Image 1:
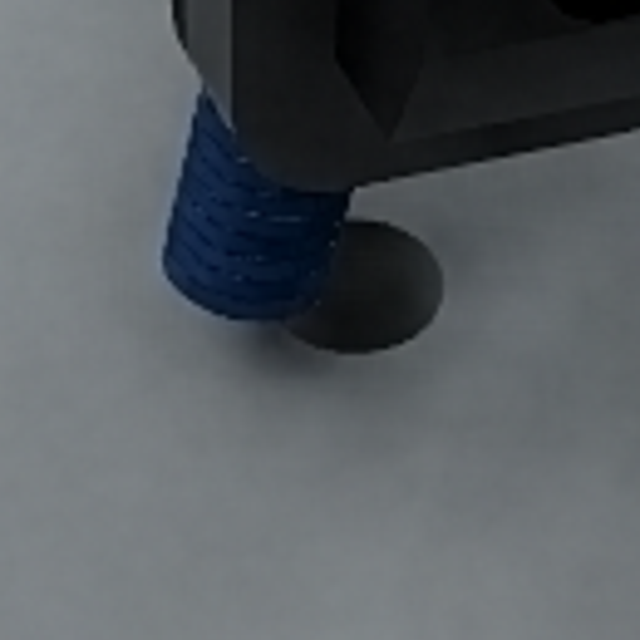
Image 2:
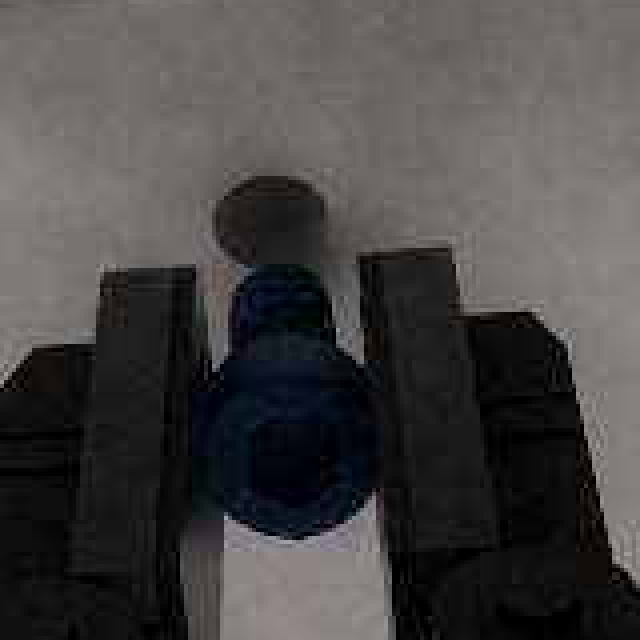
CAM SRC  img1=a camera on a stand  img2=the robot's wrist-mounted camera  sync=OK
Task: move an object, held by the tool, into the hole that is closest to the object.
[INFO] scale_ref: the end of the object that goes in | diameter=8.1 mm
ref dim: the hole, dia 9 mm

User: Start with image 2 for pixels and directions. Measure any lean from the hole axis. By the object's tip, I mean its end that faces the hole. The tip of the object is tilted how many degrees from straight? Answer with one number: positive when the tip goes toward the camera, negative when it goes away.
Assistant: -17°
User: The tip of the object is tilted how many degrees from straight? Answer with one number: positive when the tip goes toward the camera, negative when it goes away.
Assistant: -17°
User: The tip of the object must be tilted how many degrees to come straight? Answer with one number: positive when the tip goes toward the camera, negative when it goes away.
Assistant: +17°
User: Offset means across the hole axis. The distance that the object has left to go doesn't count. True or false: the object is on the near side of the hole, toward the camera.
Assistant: False
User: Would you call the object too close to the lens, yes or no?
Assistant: No
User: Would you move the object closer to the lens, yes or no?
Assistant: Yes
